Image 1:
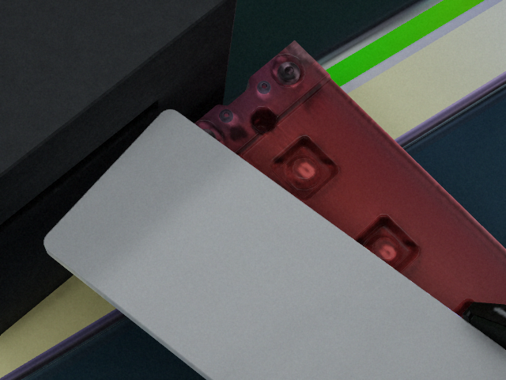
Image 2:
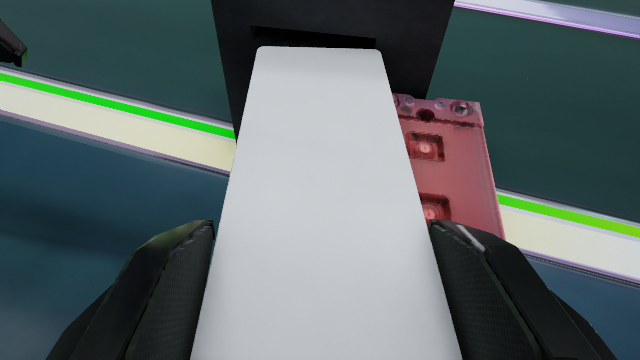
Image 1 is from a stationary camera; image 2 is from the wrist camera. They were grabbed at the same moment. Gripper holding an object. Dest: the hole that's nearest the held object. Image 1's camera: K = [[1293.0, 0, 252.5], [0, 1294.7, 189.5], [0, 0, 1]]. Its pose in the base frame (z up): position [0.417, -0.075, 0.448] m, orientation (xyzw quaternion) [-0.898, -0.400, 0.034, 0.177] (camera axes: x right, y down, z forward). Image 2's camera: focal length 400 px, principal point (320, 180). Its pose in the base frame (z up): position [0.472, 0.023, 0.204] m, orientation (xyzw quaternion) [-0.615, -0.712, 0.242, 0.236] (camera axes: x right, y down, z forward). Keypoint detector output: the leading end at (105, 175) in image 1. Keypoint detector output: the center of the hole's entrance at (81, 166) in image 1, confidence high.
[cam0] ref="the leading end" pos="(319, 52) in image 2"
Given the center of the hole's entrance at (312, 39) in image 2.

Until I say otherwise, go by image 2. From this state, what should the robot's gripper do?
Swing the object's rear end 7° left and 8° away from the camera, pivoting on its leading end. Shift the object 4 mm left and 2 mm towards the camera. Then push it straight in.
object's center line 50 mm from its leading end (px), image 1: (240, 277)
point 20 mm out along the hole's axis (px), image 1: (126, 216)
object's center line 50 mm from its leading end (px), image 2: (320, 114)
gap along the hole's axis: 6 mm
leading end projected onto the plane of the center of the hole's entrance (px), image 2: (320, 45)
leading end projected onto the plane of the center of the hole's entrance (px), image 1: (92, 160)

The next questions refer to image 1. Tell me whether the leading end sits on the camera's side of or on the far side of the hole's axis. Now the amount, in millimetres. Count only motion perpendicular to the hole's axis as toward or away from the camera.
far side, 3 mm

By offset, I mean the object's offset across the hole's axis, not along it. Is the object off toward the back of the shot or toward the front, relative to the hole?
Toward the back
